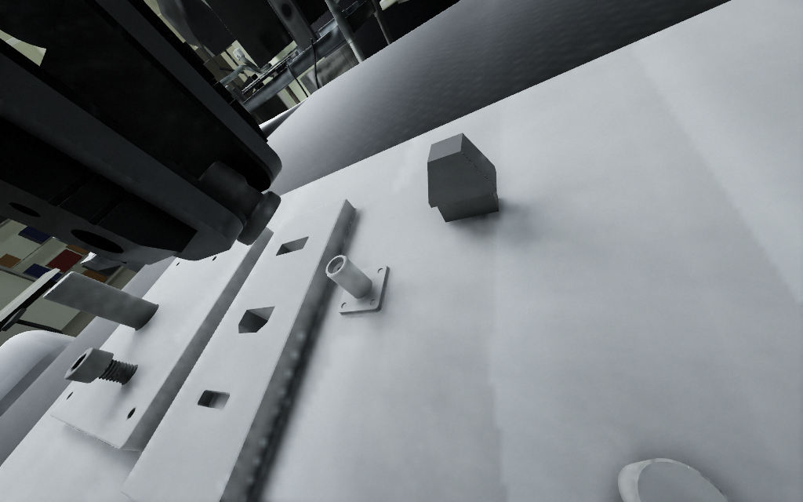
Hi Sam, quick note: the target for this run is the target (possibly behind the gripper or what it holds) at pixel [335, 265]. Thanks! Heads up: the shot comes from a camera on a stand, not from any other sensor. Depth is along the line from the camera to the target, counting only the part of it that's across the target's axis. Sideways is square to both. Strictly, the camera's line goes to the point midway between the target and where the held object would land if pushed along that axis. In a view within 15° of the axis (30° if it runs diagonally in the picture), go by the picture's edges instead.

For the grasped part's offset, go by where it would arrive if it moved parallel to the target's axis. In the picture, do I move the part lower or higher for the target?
Move it higher in the picture.
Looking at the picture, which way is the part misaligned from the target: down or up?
Down
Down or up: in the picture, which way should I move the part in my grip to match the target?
up
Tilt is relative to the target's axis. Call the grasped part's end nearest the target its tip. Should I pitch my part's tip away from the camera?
Yes.
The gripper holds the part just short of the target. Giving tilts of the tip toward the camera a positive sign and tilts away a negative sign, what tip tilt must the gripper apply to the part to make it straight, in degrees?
-11.8°
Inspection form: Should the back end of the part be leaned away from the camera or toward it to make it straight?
The back end should be leaned 11.8° toward the camera.
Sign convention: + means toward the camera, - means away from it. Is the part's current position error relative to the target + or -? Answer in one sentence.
The error is -.
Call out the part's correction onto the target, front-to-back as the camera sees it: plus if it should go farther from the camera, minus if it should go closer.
-1.0 mm
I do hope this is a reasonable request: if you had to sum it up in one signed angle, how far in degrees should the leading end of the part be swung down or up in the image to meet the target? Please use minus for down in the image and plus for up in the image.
-10.6°
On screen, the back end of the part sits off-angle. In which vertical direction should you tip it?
Up
